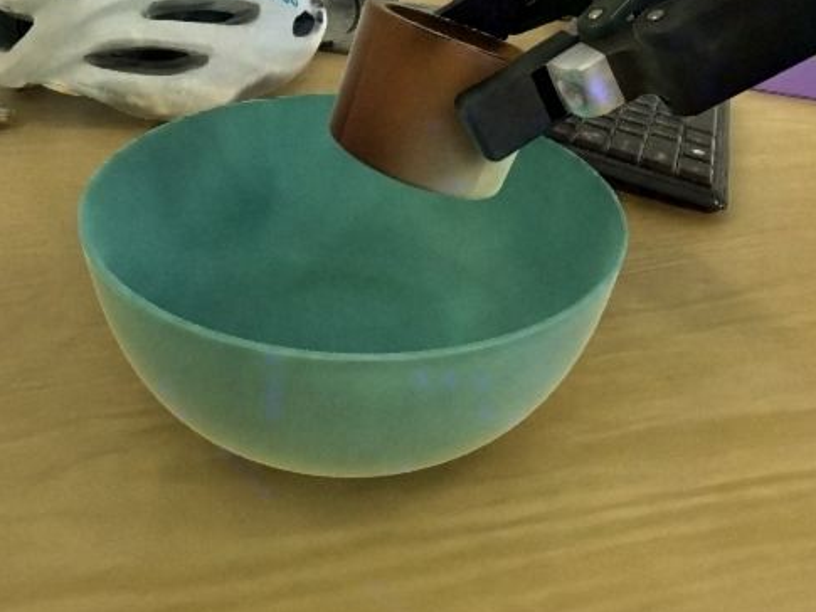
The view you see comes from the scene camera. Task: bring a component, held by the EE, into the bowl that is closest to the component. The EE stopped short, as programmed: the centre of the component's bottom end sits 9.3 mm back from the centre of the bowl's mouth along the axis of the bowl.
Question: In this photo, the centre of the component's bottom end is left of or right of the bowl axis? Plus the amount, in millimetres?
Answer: Right, 17 mm
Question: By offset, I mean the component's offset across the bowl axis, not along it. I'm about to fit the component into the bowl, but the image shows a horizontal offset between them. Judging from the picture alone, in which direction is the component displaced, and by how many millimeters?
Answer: Right, 17 mm.
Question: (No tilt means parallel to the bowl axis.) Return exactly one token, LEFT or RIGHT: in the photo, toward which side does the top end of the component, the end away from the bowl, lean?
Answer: RIGHT
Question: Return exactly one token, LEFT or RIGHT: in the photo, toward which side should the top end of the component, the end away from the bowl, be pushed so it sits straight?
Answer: LEFT
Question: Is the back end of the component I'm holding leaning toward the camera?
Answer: No.
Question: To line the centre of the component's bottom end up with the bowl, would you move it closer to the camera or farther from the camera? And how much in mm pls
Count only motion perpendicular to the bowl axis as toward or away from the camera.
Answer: 0 mm
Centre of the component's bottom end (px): (412, 159)
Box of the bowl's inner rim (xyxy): [85, 95, 619, 353]
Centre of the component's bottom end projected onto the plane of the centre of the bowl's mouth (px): (410, 185)
